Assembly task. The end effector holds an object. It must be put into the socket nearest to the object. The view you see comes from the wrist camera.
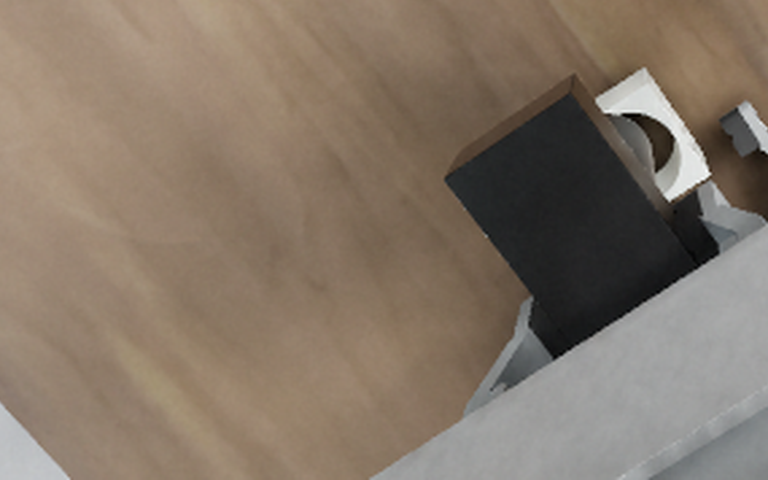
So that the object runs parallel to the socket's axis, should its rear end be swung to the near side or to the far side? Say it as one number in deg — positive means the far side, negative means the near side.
0.8
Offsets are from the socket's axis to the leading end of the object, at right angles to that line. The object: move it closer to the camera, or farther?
Farther
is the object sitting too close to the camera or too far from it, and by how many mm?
too close to the camera, 4.5 mm
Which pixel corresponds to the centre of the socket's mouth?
(631, 160)
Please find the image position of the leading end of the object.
(607, 155)
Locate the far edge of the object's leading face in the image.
(609, 197)
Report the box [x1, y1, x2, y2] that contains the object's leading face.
[563, 112, 651, 197]
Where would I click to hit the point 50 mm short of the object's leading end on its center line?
(606, 231)
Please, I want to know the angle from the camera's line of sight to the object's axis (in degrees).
26.8°
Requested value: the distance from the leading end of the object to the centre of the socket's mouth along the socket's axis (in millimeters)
3.3 mm
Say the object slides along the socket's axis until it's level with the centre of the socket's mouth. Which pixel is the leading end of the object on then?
(607, 151)
